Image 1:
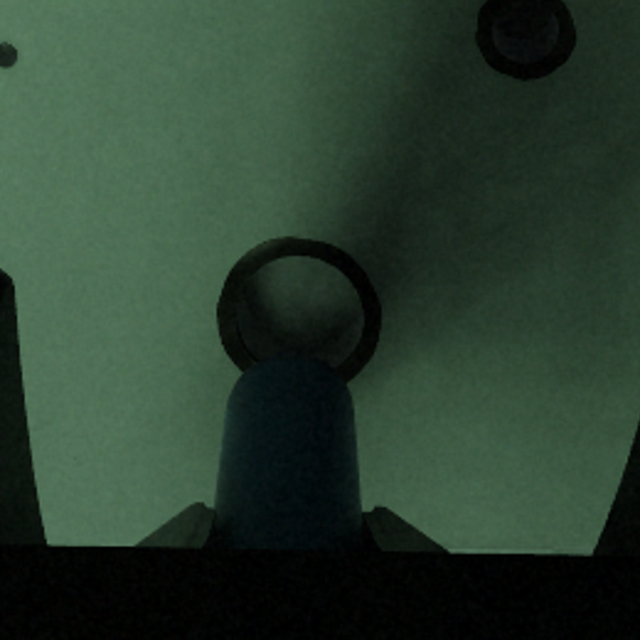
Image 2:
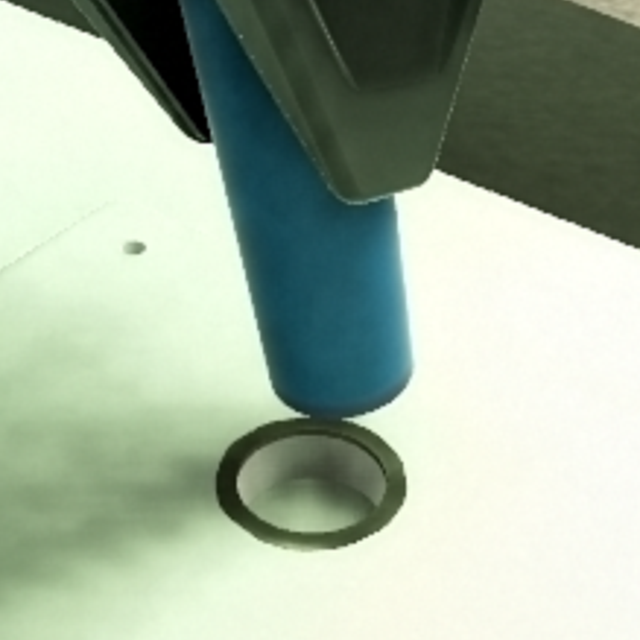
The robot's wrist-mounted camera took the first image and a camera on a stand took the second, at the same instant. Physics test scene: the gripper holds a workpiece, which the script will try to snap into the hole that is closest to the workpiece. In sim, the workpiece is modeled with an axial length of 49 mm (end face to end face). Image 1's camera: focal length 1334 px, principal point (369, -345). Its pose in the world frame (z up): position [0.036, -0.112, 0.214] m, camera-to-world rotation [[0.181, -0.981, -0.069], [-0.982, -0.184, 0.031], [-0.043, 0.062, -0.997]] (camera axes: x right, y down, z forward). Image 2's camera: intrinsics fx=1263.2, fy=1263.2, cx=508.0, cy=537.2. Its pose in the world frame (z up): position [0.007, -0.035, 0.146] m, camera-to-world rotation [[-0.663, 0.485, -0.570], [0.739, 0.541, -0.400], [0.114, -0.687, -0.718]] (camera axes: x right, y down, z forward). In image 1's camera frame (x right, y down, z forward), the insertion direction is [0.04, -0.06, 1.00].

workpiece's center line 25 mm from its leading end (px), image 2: (308, 177)
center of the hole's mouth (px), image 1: (299, 318)
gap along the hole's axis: 12.5 mm
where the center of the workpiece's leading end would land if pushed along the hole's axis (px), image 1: (299, 357)
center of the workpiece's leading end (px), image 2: (342, 371)
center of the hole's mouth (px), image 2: (312, 479)
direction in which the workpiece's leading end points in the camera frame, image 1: [-0.05, 0.07, 1.00]
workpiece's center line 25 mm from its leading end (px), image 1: (287, 536)
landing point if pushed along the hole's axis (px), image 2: (340, 454)
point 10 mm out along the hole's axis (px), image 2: (312, 413)
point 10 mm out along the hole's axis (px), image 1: (291, 363)
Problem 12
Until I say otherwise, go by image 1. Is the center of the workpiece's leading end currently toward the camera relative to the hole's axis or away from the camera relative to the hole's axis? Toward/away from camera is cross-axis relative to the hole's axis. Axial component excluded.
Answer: away
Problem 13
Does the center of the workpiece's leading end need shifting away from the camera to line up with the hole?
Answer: no
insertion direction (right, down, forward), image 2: [-0.11, 0.69, 0.72]
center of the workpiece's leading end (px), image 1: (289, 416)
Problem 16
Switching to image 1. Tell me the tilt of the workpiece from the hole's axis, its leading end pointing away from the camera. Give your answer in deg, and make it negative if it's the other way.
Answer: 8.2
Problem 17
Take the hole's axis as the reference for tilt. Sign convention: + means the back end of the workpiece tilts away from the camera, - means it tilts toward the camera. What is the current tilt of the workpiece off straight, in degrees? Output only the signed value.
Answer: -8.2
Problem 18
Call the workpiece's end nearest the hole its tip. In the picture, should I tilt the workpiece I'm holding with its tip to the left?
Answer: No
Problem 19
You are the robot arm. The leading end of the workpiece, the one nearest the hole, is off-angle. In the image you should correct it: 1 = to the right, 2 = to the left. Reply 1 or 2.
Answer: 1
